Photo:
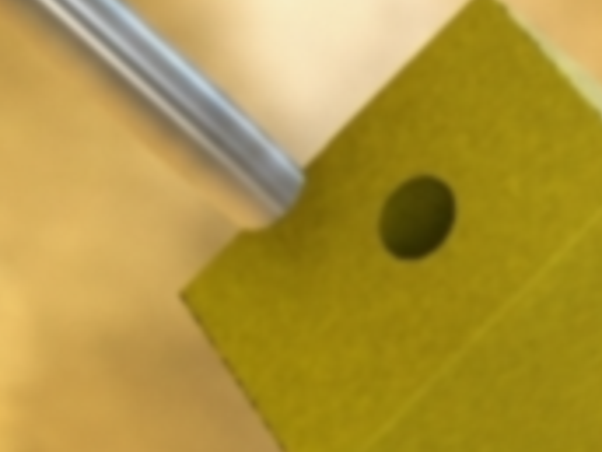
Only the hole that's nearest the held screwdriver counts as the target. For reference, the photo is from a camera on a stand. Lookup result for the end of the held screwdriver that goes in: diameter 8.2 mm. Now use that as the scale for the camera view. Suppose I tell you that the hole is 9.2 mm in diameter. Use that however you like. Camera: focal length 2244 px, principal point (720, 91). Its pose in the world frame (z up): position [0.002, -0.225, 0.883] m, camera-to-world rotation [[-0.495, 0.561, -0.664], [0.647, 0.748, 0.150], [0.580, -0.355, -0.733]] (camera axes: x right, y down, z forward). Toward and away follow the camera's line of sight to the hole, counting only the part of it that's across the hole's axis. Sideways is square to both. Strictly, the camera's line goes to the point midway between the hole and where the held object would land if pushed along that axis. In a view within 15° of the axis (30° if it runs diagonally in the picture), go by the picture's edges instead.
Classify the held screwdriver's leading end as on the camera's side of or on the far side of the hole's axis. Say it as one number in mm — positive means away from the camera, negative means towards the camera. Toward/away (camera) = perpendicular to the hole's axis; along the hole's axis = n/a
-4.9
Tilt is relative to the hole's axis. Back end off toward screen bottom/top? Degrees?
Toward screen top, 8°
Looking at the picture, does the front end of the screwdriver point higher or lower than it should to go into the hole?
lower
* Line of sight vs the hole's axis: 39°
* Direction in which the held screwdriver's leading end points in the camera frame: [0.47, 0.57, 0.67]
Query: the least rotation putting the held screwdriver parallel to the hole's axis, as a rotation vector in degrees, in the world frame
[-7, 3, 12]
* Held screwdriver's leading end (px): (269, 194)
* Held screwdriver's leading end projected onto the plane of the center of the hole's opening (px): (419, 285)
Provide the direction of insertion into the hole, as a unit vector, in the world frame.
[-0.53, 0.69, -0.49]
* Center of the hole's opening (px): (417, 217)
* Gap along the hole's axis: 25.5 mm
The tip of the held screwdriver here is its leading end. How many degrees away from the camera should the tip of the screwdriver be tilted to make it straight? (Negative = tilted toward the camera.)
11°
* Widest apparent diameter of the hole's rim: 90 px
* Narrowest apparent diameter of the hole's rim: 71 px
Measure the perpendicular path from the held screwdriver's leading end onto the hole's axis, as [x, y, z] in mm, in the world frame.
[-5.6, -4.8, -0.6]
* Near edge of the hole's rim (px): (447, 236)
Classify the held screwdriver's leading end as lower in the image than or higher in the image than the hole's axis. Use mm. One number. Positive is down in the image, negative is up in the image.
5.6
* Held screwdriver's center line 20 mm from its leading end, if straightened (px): (127, 109)
